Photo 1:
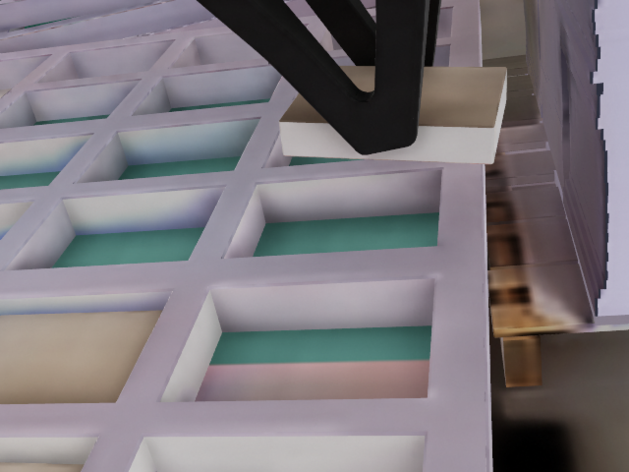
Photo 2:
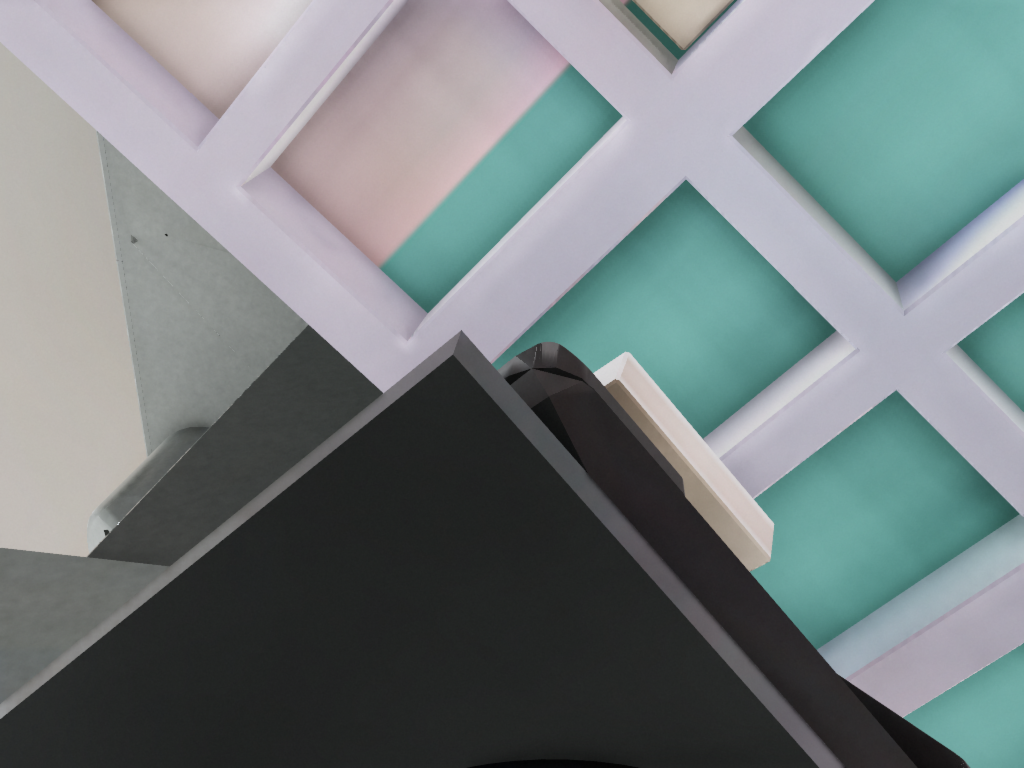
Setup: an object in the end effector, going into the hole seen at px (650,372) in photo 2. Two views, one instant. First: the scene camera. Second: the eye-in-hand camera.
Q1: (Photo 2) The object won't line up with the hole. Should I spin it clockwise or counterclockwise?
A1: Spin it 6° counterclockwise.
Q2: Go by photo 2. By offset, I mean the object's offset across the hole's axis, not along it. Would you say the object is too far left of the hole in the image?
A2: Yes
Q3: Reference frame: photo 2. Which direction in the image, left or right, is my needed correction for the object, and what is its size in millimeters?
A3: Right, 5.7 mm
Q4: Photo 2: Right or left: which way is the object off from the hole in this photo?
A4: It's off to the left.
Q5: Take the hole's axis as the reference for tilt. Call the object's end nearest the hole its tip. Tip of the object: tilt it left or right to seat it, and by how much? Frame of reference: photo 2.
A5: Left by 2°
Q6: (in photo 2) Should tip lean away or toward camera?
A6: away
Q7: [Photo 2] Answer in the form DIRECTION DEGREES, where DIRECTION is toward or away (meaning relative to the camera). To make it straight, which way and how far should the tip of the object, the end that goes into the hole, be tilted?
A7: away 4
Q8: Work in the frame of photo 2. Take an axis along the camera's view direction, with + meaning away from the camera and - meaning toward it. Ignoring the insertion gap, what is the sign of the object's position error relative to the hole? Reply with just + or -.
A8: +
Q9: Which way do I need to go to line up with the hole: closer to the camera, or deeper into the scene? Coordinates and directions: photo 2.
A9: Closer to the camera.
